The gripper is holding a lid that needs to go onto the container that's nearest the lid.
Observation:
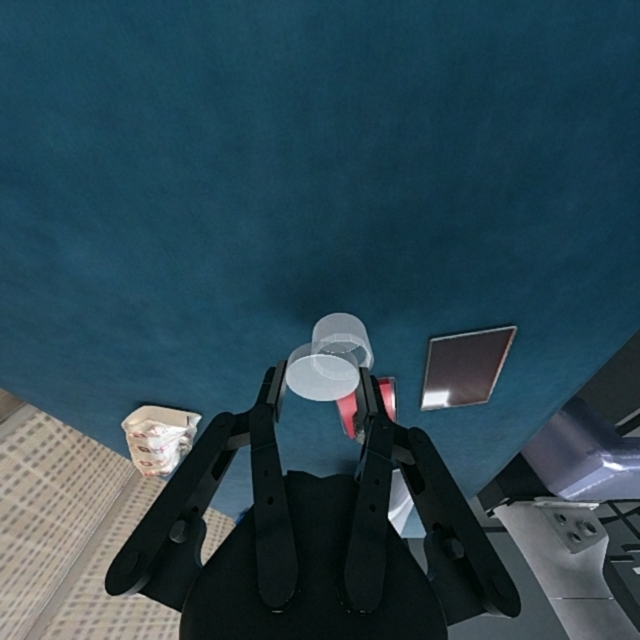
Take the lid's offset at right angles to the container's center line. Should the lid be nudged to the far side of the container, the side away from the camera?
Yes
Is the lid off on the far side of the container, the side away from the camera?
No
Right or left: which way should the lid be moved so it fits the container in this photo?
right
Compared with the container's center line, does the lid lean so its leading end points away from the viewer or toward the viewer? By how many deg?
1.0 degrees toward
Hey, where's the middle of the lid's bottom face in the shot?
(322, 367)
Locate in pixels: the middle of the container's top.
(341, 361)
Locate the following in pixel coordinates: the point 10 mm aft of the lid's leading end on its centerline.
(322, 378)
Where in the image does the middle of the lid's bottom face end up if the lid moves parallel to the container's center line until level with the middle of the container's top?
(322, 358)
